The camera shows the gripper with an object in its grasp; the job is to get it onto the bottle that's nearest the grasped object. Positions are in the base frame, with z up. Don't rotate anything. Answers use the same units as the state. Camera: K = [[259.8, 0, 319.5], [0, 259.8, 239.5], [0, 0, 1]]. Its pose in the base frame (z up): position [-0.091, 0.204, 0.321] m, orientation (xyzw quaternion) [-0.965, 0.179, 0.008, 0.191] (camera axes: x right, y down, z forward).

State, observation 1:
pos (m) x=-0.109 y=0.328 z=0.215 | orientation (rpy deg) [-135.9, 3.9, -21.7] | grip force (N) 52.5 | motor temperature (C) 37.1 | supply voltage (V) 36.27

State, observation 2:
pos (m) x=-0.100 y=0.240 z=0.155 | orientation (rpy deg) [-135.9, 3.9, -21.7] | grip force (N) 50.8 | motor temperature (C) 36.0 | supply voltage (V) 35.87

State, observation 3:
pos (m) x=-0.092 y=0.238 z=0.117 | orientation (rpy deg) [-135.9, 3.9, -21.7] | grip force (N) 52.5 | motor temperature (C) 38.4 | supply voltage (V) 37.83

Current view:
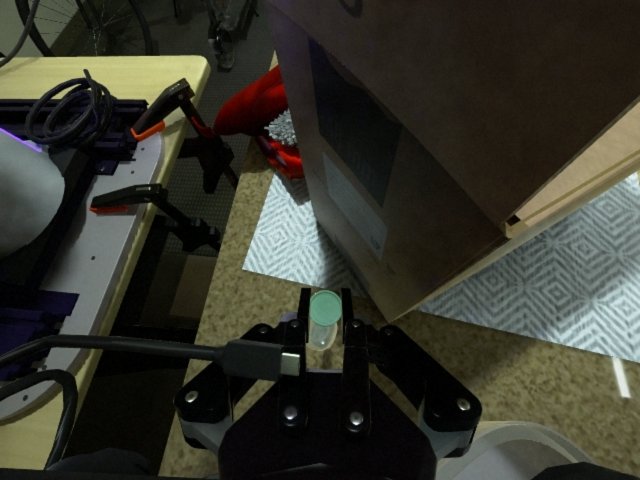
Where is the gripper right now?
x=-0.092 y=0.238 z=0.117
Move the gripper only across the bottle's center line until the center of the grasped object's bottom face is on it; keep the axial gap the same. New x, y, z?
x=-0.104 y=0.229 z=0.117
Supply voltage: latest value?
37.83 V
